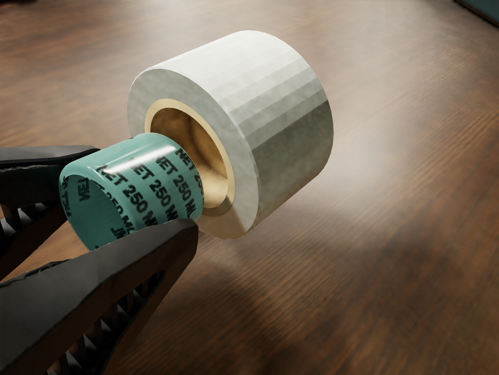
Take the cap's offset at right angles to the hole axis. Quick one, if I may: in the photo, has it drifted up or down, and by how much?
Down, 1.9 mm
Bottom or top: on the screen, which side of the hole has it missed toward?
bottom
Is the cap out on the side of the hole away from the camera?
Yes
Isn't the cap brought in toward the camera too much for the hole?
No
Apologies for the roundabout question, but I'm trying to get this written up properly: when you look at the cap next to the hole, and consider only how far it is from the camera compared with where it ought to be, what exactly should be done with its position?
Move it closer to the camera
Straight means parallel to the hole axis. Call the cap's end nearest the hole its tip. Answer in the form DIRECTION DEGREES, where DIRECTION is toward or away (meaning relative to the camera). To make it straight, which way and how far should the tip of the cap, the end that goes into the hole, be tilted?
toward 7
